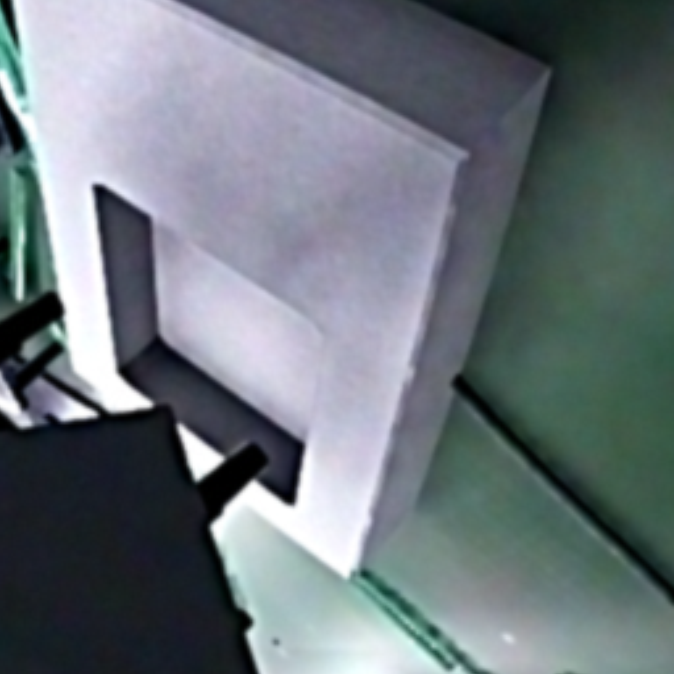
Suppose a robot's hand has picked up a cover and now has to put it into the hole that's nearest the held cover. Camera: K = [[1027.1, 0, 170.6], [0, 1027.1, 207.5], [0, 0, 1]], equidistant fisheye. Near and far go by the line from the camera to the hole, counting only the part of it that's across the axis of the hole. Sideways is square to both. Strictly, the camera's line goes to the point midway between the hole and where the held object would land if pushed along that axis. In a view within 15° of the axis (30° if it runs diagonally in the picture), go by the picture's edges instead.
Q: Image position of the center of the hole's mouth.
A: (200, 357)
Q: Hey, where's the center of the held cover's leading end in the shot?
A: (157, 471)
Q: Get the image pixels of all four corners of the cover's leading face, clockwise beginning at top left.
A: (46, 284), (268, 452), (255, 629), (82, 483)
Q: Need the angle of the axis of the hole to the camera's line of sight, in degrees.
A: 64°
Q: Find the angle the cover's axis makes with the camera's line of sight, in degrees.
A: 69°
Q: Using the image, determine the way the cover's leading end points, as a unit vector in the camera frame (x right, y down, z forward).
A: [0.70, -0.49, 0.51]
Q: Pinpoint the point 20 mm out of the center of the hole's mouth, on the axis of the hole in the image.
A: (100, 449)
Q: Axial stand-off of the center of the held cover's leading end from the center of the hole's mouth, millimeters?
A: 22.9 mm
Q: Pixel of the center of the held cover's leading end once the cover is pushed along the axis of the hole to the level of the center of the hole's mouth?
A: (284, 350)
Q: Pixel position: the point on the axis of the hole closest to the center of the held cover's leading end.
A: (84, 463)
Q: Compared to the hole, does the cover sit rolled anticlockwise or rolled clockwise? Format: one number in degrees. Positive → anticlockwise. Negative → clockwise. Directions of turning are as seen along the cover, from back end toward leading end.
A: 3
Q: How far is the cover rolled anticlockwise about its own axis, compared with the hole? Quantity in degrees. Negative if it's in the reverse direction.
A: 3
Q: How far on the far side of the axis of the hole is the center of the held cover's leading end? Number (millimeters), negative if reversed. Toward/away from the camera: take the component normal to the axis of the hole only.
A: -19.0
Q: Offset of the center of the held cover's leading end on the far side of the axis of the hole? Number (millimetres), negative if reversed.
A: -19.0
